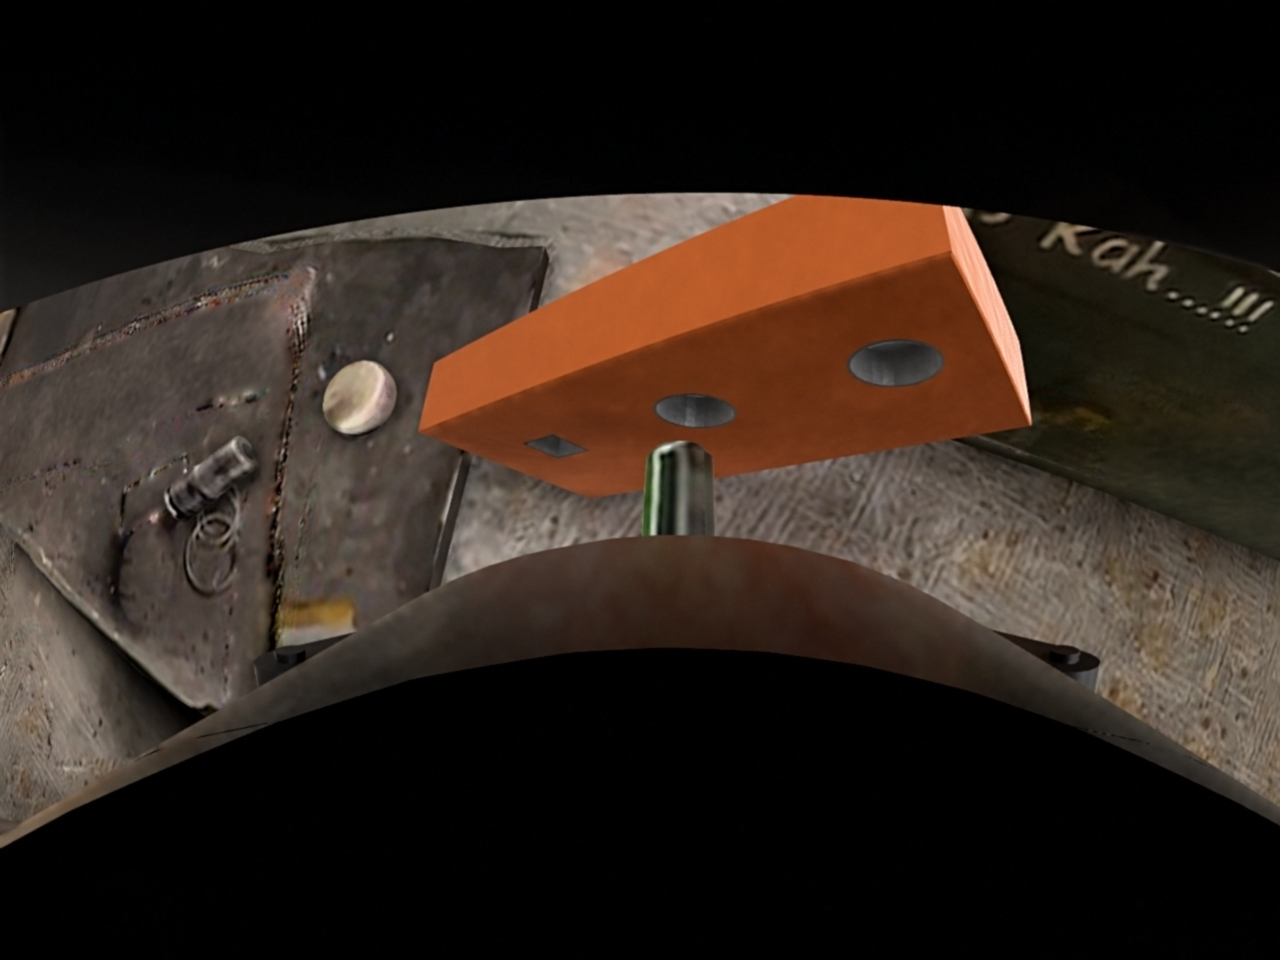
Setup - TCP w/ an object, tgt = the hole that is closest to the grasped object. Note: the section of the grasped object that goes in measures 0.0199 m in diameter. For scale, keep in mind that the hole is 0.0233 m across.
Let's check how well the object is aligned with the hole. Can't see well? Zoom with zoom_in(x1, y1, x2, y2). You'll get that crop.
zoom_in(560, 380, 800, 620)
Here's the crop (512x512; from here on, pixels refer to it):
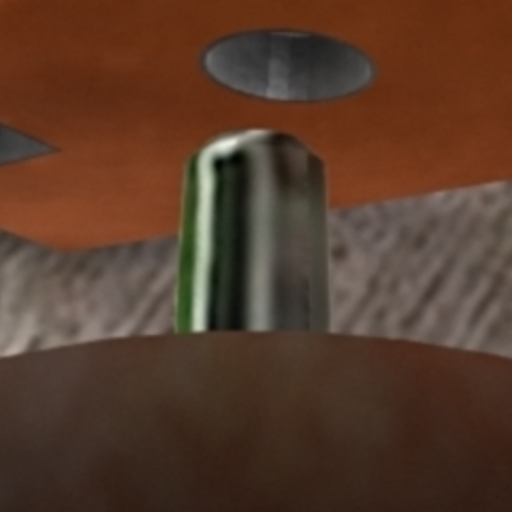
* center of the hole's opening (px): (287, 68)
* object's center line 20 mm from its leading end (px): (253, 288)
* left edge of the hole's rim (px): (205, 61)
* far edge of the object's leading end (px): (254, 164)
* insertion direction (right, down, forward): [0.10, -0.95, 0.30]
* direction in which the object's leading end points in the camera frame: [0.03, -0.96, 0.27]
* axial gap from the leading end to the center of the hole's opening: 0.0129 m
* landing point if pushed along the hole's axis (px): (262, 61)
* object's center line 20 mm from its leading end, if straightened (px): (243, 286)
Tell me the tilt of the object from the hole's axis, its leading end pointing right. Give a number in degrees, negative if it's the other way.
-4
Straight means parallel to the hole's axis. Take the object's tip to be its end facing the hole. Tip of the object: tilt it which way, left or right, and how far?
4° to the right
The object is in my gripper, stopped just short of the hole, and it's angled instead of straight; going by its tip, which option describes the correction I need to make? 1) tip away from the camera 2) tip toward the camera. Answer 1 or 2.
1
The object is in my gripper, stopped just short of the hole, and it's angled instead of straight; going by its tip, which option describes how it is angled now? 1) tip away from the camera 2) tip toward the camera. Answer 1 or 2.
2
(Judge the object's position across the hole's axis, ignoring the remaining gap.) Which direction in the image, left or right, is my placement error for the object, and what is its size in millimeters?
Left, 3.7 mm
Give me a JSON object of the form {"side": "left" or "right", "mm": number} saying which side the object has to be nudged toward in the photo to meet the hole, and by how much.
{"side": "right", "mm": 3.7}
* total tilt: 5°
